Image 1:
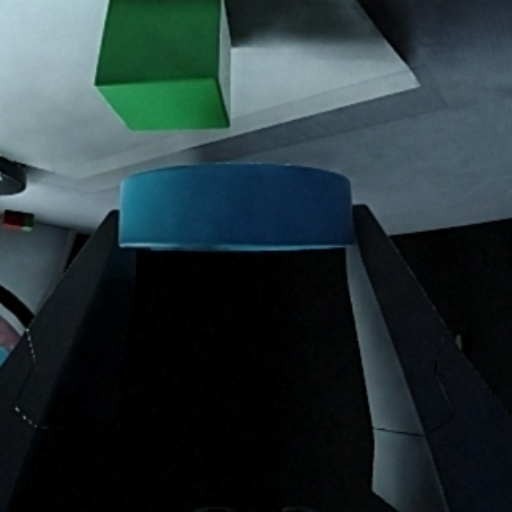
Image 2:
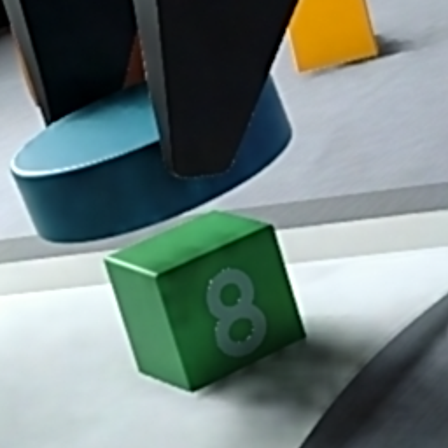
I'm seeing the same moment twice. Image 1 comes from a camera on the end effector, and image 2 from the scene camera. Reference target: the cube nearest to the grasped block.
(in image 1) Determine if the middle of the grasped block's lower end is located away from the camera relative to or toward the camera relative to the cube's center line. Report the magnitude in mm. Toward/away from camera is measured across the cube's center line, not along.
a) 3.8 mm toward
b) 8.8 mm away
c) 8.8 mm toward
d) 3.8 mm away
d
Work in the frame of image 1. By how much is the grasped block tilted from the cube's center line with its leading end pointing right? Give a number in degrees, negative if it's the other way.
-1
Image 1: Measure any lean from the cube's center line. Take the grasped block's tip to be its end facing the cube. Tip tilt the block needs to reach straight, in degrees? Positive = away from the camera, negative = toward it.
+5°
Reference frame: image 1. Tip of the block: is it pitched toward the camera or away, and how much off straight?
Toward, 5°
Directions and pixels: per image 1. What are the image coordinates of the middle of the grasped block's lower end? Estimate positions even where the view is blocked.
(236, 186)
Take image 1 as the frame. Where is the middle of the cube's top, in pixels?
(167, 109)
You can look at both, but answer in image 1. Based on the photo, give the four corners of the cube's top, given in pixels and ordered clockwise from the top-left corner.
(90, 86), (219, 79), (231, 129), (129, 133)
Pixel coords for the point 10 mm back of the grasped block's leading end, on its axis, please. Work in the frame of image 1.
(236, 230)
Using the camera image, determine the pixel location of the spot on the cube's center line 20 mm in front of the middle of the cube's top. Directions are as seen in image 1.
(162, 195)
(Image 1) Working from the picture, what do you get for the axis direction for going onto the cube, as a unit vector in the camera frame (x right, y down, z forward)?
[-0.02, -0.95, 0.32]
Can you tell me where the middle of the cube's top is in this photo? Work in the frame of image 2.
(186, 240)
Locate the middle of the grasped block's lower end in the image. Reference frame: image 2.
(166, 181)
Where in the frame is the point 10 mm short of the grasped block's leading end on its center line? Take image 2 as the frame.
(146, 133)
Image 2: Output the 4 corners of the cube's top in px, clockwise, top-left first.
(99, 257), (215, 207), (276, 222), (154, 276)
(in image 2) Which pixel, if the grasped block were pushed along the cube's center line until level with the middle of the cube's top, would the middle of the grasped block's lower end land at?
(191, 263)
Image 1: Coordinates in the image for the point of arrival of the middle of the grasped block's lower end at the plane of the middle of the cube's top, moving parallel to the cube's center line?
(235, 118)
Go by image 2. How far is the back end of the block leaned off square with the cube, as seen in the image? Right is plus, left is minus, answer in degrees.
-4°
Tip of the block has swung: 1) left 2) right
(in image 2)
2
